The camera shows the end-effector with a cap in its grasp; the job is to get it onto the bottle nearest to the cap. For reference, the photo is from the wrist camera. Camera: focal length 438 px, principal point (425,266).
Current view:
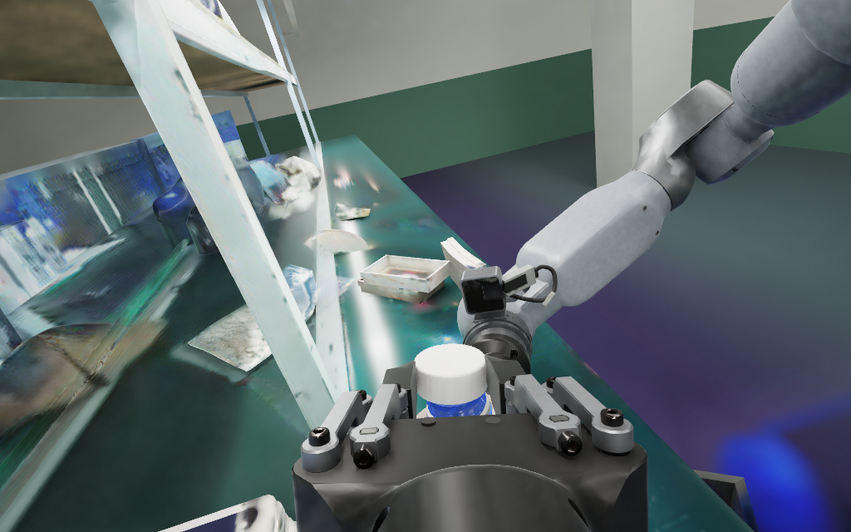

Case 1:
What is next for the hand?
Swing the cap's top 8° left and 9° towards the camera, pivoting on its leading end. Move the cap 1 mm right and 6 mm away from the camera. Then guide it straight on.
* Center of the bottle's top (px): (453,386)
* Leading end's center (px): (451,385)
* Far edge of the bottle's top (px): (450,369)
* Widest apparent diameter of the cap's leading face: 72 px
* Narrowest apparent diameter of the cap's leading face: 37 px
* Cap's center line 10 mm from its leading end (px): (450,367)
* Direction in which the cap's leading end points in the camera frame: [0.07, 0.97, 0.24]
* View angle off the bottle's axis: 51°
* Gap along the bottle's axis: 6 mm
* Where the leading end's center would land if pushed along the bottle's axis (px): (453,394)
